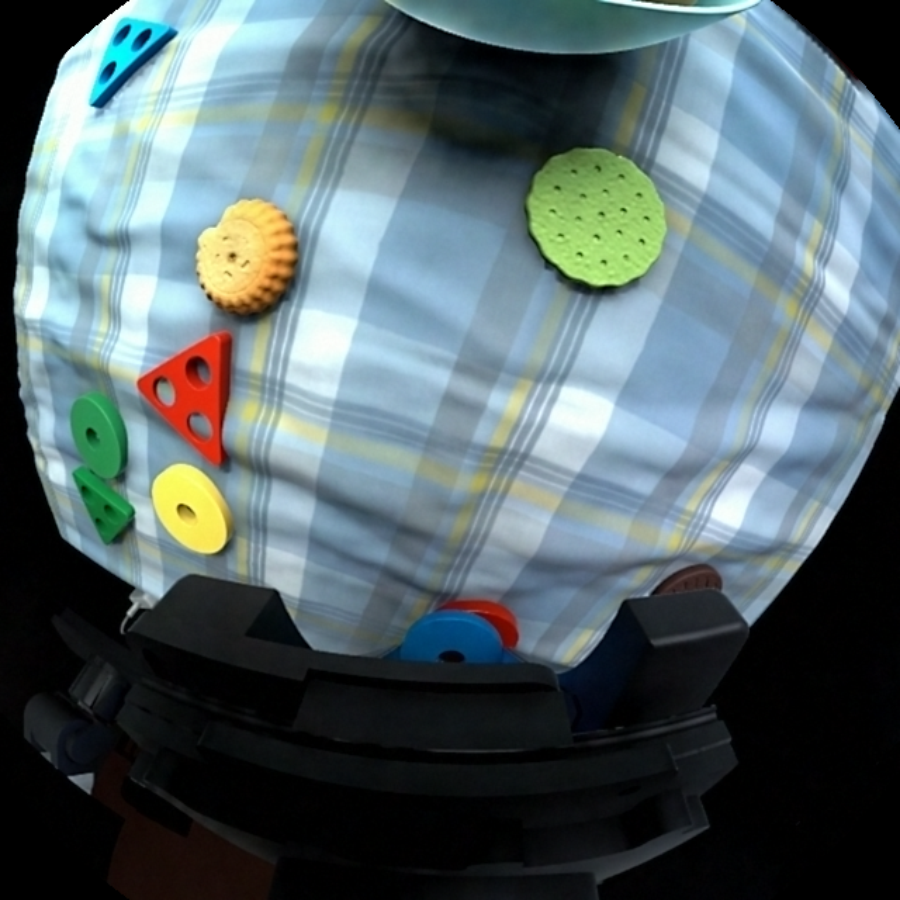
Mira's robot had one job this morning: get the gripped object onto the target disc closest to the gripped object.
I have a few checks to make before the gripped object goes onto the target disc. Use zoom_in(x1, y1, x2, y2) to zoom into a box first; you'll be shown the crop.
zoom_in(310, 510, 570, 770)
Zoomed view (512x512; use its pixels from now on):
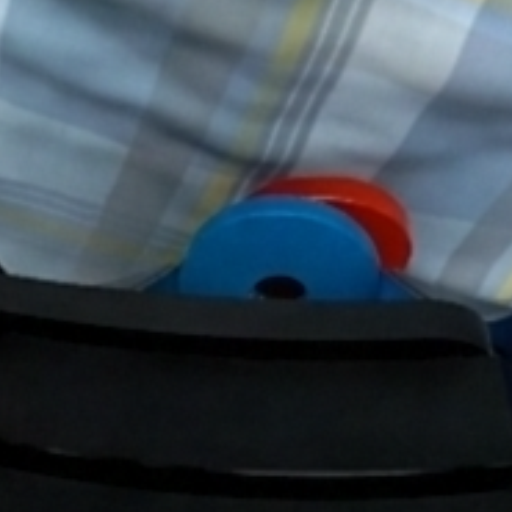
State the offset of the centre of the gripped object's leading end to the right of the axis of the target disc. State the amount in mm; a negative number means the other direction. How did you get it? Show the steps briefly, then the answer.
Leading end at (280,279), target disc at (320,256)
Gap along the axis ≈ 12.5 mm
Pushed straight on, it lands at (282,237)
Its miss has a component of 38.0 px to the left
Scale that way ≈ 4.19 px/mm
Offset = 38.0 / 4.19 = 9.1 mm
Final answer: -9.1
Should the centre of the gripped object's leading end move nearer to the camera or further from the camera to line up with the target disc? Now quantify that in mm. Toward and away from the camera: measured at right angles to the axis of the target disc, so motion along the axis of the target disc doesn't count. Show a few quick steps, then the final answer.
Leading end at (280,279), target disc at (320,256)
Gap along the axis ≈ 12.5 mm
Pushed straight on, it lands at (282,237)
Its miss has a component of 18.3 px nearer to the camera
Scale that way ≈ 2.4 px/mm
Offset = 18.3 / 2.4 = 7.6 mm
Final answer: 7.6 mm further
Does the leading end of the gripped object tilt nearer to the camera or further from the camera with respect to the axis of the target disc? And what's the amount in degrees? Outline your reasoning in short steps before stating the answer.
If it were straight, the gripped object would be seen about 56° from end-on
It's seen about 34° from end-on
Its tail end leans 56 - 34 = 22° nearer to the camera, so its leading end points further from the camera
Final answer: 22° further
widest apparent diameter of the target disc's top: 186 px
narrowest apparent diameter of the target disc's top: 105 px
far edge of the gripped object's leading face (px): (279,353)
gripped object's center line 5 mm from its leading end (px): (279,291)
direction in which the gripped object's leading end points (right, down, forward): [0.03, -0.06, 1.00]
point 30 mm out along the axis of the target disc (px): (318,362)
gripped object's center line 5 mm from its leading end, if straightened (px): (279,297)
